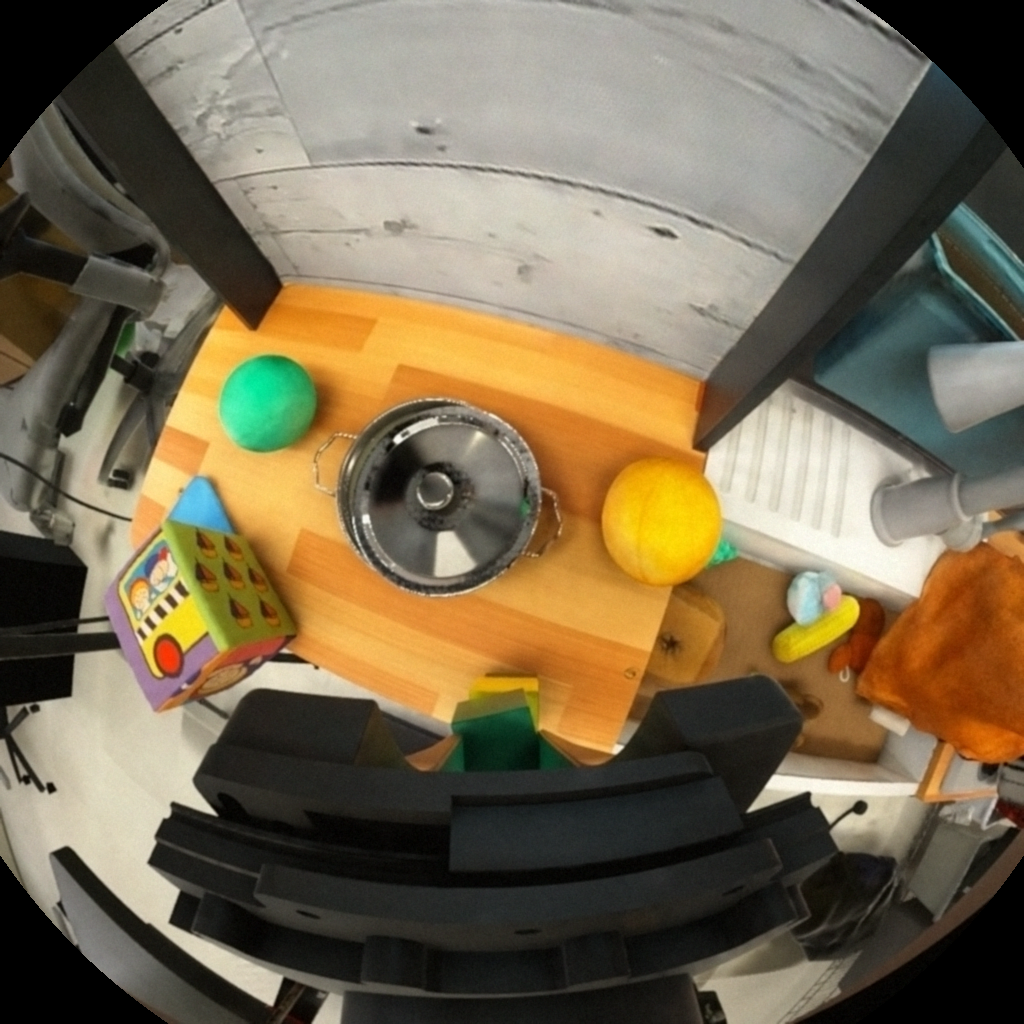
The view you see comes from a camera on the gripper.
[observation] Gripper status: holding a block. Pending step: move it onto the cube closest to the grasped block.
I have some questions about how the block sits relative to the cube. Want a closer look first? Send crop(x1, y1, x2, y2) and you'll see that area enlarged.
crop(440, 620, 600, 780)
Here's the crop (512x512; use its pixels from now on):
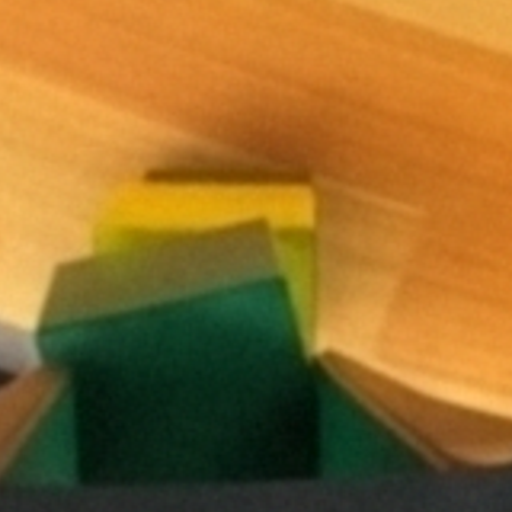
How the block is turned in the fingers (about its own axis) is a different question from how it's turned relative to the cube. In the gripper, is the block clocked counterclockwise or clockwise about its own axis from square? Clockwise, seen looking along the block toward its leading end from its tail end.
counterclockwise
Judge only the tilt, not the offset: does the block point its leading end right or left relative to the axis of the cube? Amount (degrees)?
left, 5°
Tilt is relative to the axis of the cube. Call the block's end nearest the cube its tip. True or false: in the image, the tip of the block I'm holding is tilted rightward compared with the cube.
False
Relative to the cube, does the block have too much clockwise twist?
No.
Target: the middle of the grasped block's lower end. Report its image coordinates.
(187, 337)
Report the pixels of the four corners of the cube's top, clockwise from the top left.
(89, 225), (315, 228), (313, 432), (93, 426)
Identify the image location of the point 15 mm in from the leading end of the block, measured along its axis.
(188, 376)
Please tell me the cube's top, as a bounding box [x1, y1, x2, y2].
[89, 225, 315, 432]
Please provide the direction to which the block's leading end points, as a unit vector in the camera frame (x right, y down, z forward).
[-0.04, 0.17, 0.99]
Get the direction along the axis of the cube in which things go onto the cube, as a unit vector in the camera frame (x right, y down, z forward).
[0.05, 0.17, 0.99]
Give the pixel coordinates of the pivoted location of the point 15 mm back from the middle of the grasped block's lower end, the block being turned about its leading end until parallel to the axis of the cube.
(177, 376)
